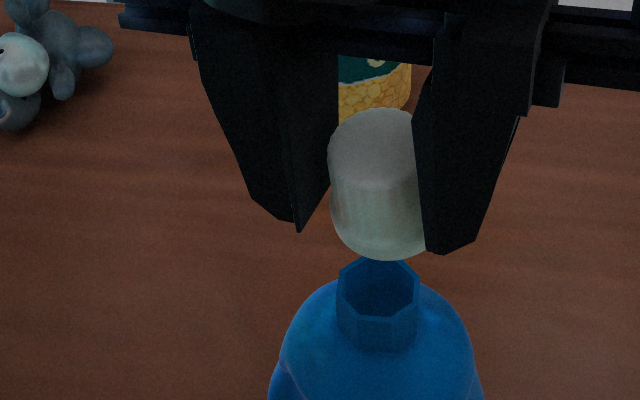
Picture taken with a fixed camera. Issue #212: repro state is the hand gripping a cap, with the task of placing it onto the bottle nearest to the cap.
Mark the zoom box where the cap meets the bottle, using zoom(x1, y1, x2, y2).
zoom(250, 90, 560, 400)
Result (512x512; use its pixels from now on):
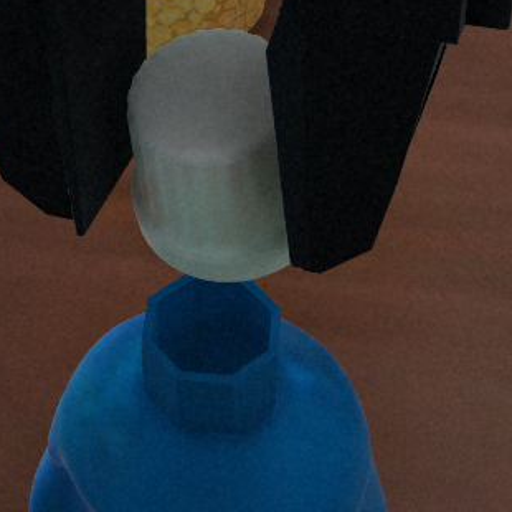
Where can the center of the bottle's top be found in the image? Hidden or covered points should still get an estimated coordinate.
(211, 325)
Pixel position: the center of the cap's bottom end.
(233, 200)
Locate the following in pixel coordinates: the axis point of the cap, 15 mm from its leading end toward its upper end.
(219, 134)
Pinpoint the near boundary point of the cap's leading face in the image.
(235, 285)
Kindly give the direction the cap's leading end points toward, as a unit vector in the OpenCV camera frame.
[0.19, 0.56, 0.81]
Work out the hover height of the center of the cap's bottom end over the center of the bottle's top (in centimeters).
2.01
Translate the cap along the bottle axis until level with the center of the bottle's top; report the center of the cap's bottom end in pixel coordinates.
(231, 294)
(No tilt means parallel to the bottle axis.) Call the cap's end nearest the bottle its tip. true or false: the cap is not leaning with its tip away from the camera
false
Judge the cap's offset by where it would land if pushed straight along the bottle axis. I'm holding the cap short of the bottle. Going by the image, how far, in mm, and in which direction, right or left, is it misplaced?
2.8 mm, right
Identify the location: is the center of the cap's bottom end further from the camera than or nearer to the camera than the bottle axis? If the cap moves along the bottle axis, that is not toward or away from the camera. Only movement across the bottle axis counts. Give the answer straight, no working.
further
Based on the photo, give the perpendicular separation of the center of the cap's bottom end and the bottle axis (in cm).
0.63
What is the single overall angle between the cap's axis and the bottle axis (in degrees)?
11.6
